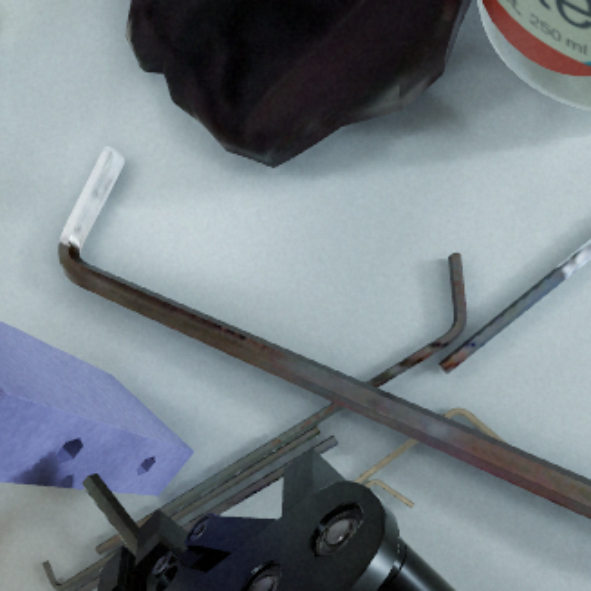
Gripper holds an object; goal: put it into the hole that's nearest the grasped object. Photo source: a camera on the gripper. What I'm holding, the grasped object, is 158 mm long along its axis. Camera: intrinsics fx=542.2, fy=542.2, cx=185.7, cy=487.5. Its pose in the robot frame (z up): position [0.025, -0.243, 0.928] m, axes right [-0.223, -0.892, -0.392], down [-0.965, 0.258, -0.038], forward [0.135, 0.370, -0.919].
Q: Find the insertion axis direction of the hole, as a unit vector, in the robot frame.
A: [0.83, 0.56, 0.00]
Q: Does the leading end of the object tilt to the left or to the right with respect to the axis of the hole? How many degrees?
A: right, 6°
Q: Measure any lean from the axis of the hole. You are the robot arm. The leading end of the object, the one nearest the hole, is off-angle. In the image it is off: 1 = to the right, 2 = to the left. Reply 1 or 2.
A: 1
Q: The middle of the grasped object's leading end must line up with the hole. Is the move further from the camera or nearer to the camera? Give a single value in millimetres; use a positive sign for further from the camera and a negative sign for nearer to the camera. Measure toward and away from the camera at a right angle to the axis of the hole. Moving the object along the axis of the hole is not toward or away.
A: -5.8
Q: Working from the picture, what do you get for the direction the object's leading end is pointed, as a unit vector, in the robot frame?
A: [0.86, 0.50, -0.11]
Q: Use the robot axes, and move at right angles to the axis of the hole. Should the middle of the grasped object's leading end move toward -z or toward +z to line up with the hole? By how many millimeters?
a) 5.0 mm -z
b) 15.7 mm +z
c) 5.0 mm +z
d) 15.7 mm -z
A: c
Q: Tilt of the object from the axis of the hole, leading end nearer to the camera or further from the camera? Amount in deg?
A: further, 5°
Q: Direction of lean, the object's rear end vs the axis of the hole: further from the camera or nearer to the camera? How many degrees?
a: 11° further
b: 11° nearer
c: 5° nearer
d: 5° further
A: c
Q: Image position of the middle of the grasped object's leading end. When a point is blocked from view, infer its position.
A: (90, 479)
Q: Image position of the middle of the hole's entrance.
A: (69, 450)
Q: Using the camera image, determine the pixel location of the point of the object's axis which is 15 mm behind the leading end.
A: (123, 524)
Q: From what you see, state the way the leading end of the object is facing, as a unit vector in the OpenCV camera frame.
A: [-0.59, -0.70, 0.40]
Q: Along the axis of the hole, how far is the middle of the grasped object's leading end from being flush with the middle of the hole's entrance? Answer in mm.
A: 6.4 mm
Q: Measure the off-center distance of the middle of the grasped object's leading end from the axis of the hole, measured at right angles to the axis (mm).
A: 6.0 mm
